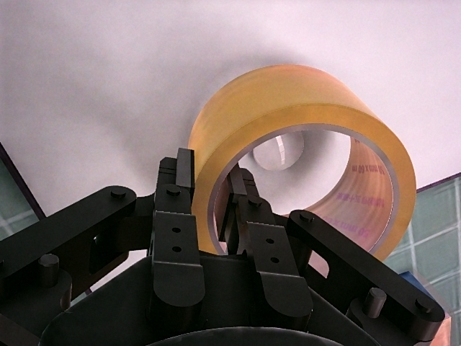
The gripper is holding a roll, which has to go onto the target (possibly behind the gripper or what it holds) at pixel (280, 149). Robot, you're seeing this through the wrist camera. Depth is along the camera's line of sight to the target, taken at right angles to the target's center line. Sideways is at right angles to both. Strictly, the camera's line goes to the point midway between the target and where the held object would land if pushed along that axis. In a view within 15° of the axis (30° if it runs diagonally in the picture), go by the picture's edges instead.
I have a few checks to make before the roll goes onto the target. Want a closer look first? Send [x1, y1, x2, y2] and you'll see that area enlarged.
[170, 20, 440, 290]
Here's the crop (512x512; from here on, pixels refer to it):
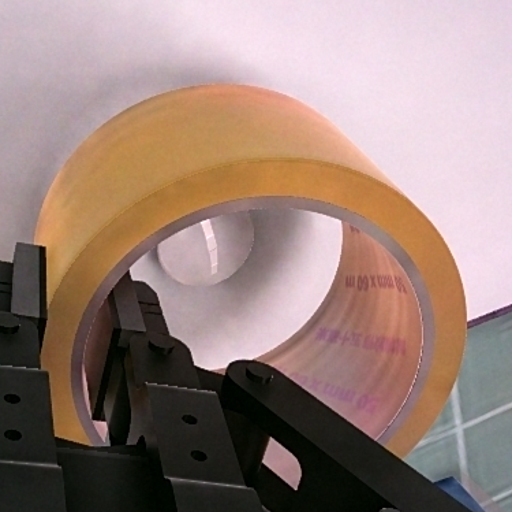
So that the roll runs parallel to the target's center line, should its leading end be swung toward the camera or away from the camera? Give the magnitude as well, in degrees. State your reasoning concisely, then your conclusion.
Leading end at (207, 255)
50 mm back along its center line: (247, 352)
If it were straight, that would be at (281, 350)
The difference has a component of 16.9 px toward the camera
At about 3.48 px/mm, that's 16.9 / 3.48 = 4.9 mm
Its tail end leans asin(4.9 / 50) = 6° that way, so its leading end points away from the camera
Answer: Toward, 6°
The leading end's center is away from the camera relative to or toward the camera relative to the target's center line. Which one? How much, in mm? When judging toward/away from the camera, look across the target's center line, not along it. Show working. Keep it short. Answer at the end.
Leading end at (207, 255), target at (209, 245)
Gap along the axis ≈ 11.3 mm
Pushed straight on, it lands at (194, 238)
Its miss has a component of 15.4 px toward the camera
Scale that way ≈ 2.99 px/mm
Offset = 15.4 / 2.99 = 5.2 mm
Answer: Toward, 5.2 mm
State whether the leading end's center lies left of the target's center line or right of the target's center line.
Left
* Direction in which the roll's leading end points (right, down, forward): [-0.09, -0.47, 0.88]
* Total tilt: 9°
